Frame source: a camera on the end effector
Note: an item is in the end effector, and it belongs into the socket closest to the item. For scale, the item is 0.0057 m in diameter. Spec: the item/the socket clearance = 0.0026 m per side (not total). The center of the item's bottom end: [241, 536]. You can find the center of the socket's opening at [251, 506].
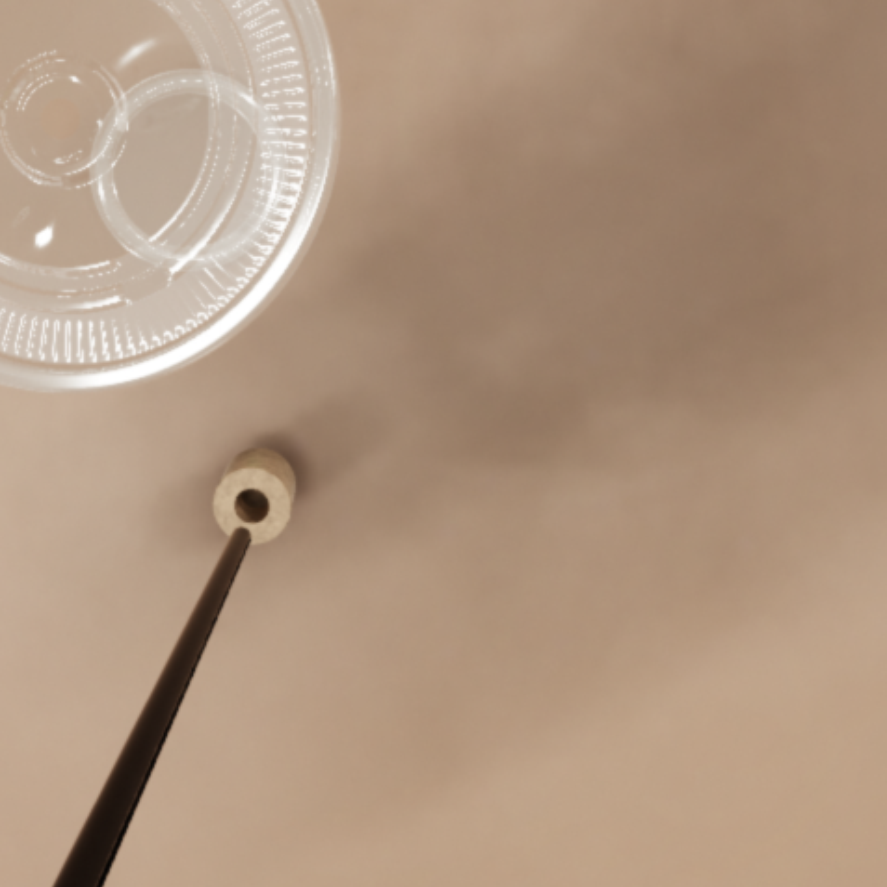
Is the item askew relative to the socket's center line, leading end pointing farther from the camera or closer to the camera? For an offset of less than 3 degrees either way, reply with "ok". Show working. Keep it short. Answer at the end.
Leading end at [241, 536]
50 mm back along its center line: [211, 601]
If it were straight, that would be at [217, 606]
The difference has a component of 2.8 px closer to the camera
At about 4.17 px/mm, that's 2.8 / 4.17 = 0.7 mm
Its tail end leans asin(0.7 / 50) = 1° that way, so its leading end points farther from the camera
Final answer: ok
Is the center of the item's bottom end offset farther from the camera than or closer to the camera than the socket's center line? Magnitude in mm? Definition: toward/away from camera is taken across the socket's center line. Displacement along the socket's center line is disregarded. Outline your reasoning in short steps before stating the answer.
Leading end at [241, 536], socket at [251, 506]
Gap along the axis ≈ 24.6 mm
Pushed straight in, it lands at [250, 511]
Its miss has a component of 5.4 px farther from the camera
Scale that way ≈ 3.14 px/mm
Offset = 5.4 / 3.14 = 1.7 mm
Final answer: farther, 1.7 mm
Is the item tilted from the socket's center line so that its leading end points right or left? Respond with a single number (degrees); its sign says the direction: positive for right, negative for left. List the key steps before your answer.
Leading end at [241, 536]
50 mm back along its center line: [211, 601]
If it were straight, that would be at [217, 606]
The difference has a component of 7.8 px left
At about 4.34 px/mm, that's 7.8 / 4.34 = 1.8 mm
Its tail end leans asin(1.8 / 50) = 2° that way, so its leading end points right
Final answer: 2
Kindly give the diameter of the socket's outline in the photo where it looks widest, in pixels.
36 px
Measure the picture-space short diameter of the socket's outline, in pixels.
34 px
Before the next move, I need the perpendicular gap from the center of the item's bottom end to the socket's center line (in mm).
1.7 mm
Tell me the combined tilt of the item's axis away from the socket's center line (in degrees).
2 degrees
